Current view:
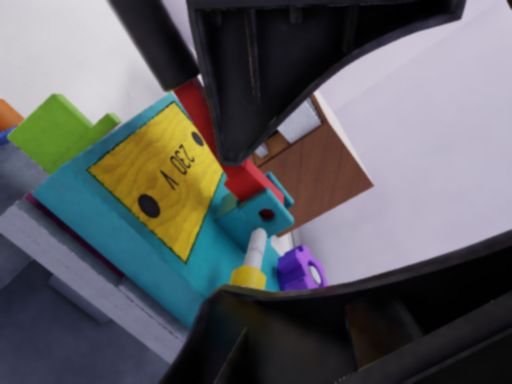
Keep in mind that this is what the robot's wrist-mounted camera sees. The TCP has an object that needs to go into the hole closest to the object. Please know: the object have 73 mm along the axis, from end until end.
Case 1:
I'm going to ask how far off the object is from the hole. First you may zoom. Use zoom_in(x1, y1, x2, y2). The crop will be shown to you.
zoom_in(200, 170, 310, 280)
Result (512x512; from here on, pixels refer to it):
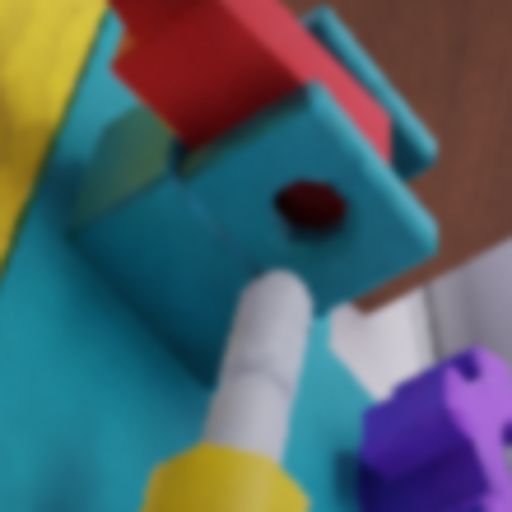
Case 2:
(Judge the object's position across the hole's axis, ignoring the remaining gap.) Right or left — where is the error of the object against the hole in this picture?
Left
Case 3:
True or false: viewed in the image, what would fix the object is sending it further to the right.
True
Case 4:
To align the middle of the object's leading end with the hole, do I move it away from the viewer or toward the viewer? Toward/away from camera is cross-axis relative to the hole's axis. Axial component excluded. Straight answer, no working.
Away
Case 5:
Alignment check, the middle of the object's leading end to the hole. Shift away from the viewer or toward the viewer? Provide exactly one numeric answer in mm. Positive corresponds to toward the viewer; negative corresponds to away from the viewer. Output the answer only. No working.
-3.2
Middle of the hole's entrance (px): (309, 218)
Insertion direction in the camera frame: [0.10, -0.48, 0.87]
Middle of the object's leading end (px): (281, 287)
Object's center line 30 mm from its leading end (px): (236, 471)
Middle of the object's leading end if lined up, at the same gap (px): (296, 312)
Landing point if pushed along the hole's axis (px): (295, 195)
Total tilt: 4°
